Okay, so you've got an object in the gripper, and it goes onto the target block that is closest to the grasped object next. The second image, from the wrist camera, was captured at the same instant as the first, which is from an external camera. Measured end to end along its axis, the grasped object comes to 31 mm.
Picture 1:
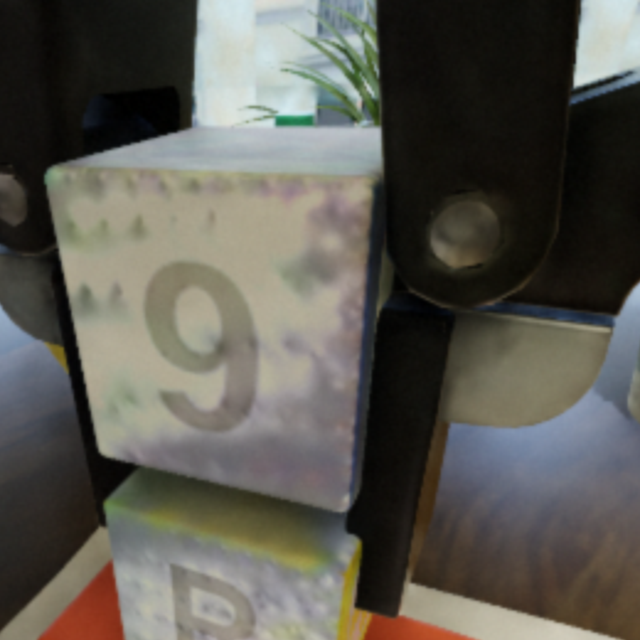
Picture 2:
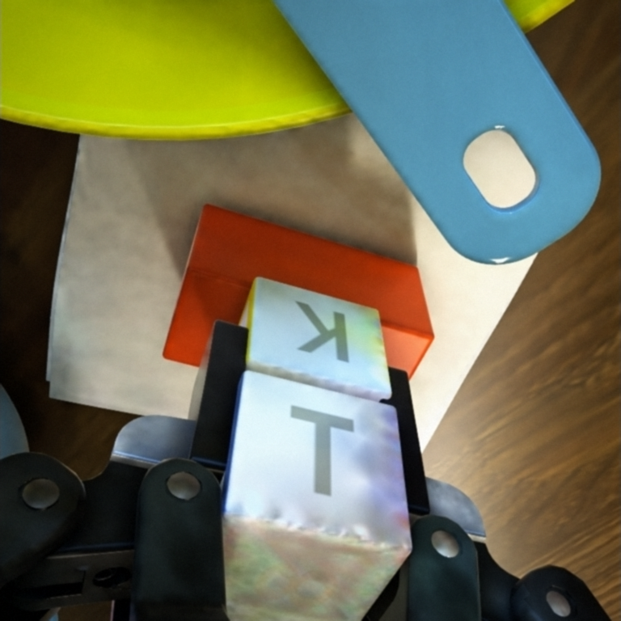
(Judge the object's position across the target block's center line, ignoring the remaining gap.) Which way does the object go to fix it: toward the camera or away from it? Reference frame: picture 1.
Toward the camera, 2.3 mm.
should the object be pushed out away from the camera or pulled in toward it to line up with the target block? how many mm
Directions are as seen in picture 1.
pulled in toward the camera, 2.3 mm
